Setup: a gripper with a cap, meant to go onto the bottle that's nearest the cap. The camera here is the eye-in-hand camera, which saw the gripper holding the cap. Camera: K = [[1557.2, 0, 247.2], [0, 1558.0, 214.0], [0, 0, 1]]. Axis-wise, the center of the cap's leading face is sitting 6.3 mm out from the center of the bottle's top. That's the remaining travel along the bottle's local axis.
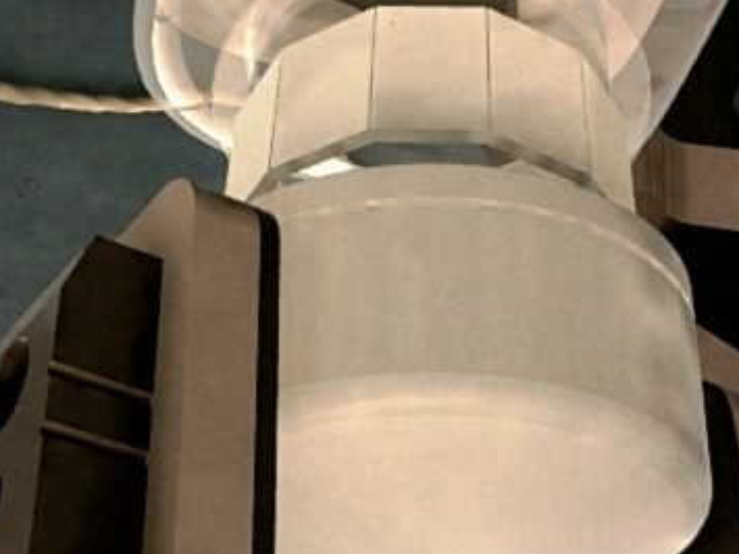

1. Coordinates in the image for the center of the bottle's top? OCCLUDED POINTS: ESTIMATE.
(425, 278)

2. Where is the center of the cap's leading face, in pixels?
(424, 310)

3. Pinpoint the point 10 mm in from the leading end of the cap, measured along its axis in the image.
(426, 425)

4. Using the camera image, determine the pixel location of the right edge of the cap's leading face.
(687, 310)

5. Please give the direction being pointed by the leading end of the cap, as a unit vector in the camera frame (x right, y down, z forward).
[0.05, -0.83, 0.55]

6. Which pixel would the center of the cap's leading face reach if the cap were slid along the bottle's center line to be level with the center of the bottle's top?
(426, 252)

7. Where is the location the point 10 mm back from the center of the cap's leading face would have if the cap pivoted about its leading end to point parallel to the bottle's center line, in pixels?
(422, 413)

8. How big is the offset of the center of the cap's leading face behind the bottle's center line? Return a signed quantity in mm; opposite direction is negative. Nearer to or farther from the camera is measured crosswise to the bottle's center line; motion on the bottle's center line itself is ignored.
-3.3

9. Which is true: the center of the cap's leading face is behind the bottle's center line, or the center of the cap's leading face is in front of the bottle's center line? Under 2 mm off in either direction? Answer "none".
In front

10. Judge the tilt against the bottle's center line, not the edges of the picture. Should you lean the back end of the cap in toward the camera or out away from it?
toward

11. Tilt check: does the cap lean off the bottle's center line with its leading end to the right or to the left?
Left

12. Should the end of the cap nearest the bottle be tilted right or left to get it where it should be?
right

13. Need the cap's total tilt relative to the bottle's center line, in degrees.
10°
